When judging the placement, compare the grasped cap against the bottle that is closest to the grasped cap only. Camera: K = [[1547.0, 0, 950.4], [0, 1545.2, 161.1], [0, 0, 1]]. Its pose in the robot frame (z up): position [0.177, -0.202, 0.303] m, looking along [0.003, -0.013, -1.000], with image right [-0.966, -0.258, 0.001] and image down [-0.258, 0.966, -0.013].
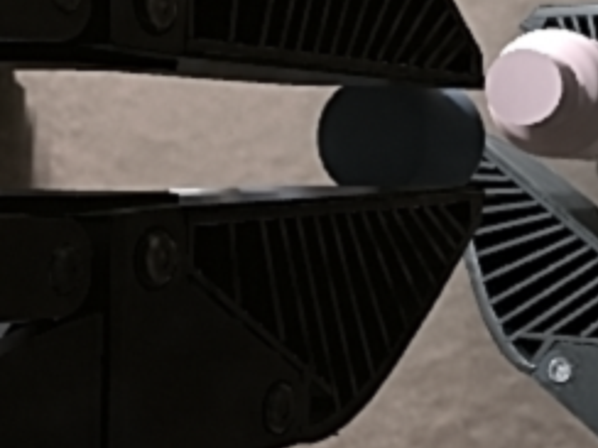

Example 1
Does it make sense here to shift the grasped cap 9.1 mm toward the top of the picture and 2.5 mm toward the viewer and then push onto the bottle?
Not yet. Swing the grasped cap's rear end 2° toward the top of the picture and 14° toward the viewer, pivoting on its leading end. Then make that move, and push it straight on.
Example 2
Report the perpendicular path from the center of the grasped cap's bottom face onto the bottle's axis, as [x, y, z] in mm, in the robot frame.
[-1.4, -9.3, 0.0]
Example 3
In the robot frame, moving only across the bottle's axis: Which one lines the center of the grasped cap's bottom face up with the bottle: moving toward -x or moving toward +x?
-x
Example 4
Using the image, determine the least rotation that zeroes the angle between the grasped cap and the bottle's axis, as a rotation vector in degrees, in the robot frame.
[4, -14, 0]
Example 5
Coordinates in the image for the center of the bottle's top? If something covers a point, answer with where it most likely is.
[523, 86]
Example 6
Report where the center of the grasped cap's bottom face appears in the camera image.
[437, 139]
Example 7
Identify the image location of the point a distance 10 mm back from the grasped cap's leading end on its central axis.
[391, 137]
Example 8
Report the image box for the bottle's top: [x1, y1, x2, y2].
[485, 48, 561, 124]
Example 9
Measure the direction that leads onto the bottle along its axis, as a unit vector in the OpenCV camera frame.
[0.00, 0.01, 1.00]
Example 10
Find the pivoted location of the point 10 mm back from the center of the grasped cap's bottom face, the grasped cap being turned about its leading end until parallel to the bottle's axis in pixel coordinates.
[410, 137]
